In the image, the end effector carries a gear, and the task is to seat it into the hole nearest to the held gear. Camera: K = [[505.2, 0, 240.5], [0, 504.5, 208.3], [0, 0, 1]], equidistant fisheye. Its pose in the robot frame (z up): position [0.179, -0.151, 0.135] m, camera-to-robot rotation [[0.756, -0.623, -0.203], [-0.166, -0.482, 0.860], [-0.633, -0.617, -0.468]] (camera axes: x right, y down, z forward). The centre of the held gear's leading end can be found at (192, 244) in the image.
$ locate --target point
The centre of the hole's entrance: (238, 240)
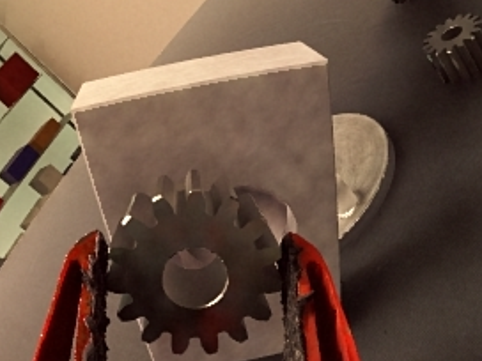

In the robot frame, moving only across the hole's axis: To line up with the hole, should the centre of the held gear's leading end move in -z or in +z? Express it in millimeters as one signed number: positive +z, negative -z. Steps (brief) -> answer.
Move right ≈ 14.4 mm, along [0.87, 0.00, -0.50]
Move away from the camera ≈ 28.2 mm, along [-0.50, 0.00, -0.87]
z: 14.4 × -0.5 + 28.2 × -0.87 = -31.7 mm
So: -31.7
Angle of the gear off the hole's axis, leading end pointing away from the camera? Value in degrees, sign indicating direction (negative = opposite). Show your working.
If it were straight, the gear would be seen about 33° from end-on
It's seen about 19° from end-on
Its tail end leans 33 - 19 = 14° towards the camera, so its leading end points away from the camera
So: 14
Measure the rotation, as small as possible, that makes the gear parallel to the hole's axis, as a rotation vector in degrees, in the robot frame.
[13, 0, -7]
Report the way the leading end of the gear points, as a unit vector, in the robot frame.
[-0.12, 0.97, -0.22]
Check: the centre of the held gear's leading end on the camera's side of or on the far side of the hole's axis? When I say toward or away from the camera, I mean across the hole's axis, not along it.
Camera's side
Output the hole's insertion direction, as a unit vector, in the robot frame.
[0.00, 1.00, 0.00]
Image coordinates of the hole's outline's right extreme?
(297, 226)
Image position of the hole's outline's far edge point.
(248, 286)
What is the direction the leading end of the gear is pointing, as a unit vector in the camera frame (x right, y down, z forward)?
[-0.11, -0.26, 0.96]
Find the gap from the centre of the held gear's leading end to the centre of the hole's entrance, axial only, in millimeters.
38.2
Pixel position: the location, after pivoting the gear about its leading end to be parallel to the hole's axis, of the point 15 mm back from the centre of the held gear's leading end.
(197, 276)
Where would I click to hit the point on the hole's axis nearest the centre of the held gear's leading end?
(258, 306)
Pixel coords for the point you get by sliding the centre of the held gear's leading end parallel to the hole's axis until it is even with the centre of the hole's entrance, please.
(183, 183)
